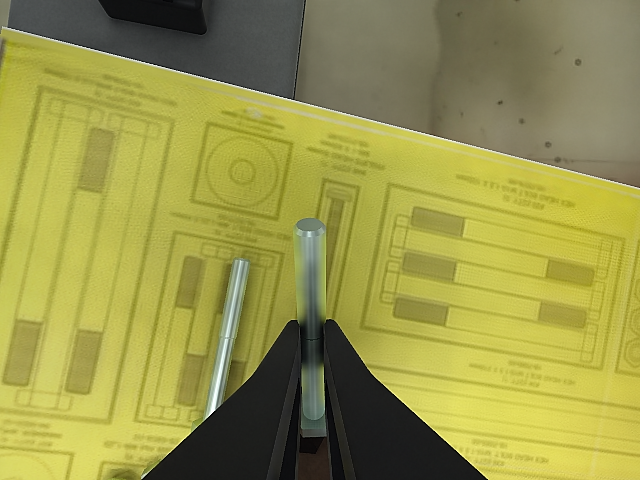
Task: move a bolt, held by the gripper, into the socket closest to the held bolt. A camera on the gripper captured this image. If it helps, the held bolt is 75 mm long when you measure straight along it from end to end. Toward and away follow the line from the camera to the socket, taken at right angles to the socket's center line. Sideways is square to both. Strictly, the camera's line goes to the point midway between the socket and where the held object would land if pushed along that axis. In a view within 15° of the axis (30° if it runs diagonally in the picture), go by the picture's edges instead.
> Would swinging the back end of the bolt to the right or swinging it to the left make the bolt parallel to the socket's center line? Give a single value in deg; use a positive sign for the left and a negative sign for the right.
-14

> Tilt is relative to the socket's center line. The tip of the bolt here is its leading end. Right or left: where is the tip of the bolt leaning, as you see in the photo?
right

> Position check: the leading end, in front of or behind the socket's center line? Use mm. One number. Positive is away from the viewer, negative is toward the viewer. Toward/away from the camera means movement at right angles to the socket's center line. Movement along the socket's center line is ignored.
+2.9

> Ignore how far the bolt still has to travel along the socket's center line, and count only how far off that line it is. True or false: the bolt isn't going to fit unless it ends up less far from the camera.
True
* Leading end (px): [314, 419]
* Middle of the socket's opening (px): [302, 431]
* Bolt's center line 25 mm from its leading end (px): [312, 369]
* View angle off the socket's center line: 33°
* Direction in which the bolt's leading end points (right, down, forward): [0.01, 0.83, 0.55]
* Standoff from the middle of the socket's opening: 4.2 mm
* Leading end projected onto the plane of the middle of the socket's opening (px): [310, 426]
